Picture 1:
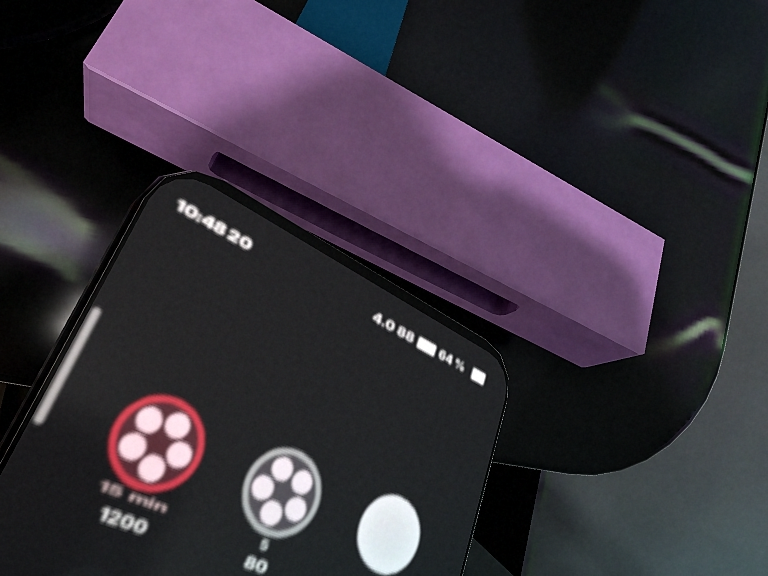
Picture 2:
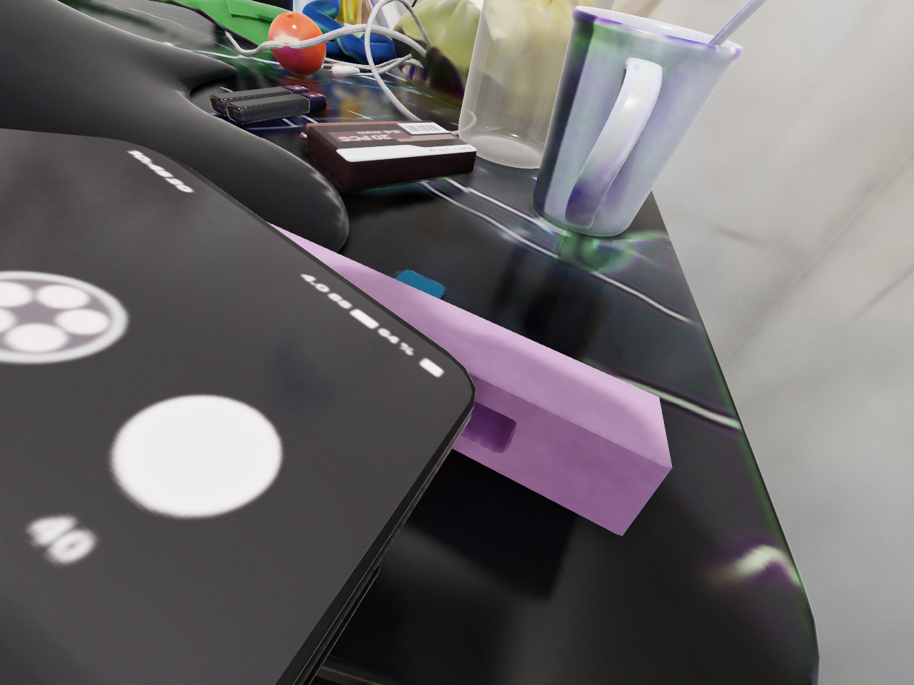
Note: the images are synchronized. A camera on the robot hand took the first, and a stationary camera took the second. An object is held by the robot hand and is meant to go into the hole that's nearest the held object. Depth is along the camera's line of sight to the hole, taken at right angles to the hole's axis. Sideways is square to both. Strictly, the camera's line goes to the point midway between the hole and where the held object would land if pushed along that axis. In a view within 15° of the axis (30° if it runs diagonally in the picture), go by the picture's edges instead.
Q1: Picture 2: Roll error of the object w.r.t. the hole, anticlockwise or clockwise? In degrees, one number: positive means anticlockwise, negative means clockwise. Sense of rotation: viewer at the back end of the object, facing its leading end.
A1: -11.7

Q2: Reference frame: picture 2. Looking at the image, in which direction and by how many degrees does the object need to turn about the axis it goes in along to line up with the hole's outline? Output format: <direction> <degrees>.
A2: counterclockwise 11.7

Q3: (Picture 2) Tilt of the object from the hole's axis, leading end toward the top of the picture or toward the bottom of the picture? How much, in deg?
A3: 0.2° up

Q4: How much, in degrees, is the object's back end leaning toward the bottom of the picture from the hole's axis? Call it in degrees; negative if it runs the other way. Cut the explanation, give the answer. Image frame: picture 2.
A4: +0.2

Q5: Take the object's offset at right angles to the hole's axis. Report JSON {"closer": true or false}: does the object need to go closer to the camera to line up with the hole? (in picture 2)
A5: {"closer": false}

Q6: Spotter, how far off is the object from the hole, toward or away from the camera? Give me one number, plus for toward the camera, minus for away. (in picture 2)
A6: +14 mm

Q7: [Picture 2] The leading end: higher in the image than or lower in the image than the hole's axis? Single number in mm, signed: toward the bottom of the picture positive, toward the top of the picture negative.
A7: -21
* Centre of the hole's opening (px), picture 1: (370, 241)
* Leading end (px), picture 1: (358, 268)
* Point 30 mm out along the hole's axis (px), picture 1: (321, 368)
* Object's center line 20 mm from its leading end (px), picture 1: (318, 376)
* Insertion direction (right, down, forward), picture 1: [0.31, -0.87, 0.39]
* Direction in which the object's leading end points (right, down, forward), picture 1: [0.31, -0.87, 0.38]
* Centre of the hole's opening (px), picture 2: (367, 368)
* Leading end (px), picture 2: (311, 274)
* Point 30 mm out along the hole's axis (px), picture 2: (273, 435)
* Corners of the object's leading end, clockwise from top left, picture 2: (177, 153), (473, 365), (450, 400), (170, 195)
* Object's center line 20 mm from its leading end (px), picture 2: (212, 303)
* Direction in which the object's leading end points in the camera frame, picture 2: [0.34, -0.33, 0.88]
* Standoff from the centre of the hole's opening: 18 mm
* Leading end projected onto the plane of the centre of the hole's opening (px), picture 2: (366, 259)
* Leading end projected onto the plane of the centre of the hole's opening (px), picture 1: (391, 183)
